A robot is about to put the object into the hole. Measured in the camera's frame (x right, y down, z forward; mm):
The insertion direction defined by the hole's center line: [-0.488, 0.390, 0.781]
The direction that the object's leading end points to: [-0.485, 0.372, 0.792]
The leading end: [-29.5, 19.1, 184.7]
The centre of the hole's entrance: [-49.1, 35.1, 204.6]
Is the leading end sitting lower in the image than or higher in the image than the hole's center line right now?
higher

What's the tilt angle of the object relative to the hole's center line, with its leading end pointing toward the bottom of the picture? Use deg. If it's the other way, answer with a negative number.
-1

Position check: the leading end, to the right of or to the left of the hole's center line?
right
